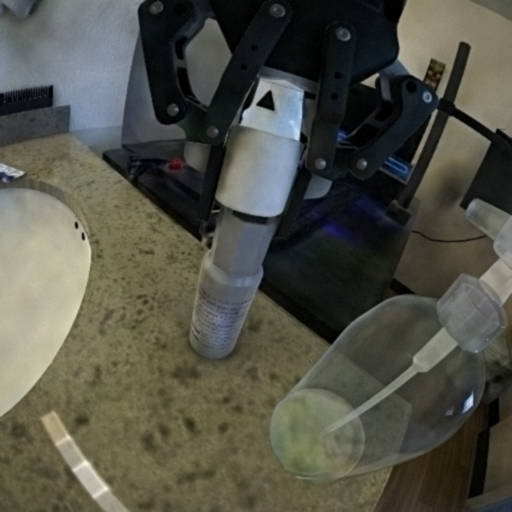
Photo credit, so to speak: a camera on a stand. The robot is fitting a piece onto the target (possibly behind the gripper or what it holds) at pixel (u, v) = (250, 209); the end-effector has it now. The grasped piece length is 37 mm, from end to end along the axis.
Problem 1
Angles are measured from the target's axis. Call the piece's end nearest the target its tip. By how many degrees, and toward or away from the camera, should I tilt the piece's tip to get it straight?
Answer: 6.9 degrees, away from the camera.
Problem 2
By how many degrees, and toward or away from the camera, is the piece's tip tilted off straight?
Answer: 6.9 degrees, toward the camera.
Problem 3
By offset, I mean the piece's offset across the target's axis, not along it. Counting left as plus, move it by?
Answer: -2.1 mm
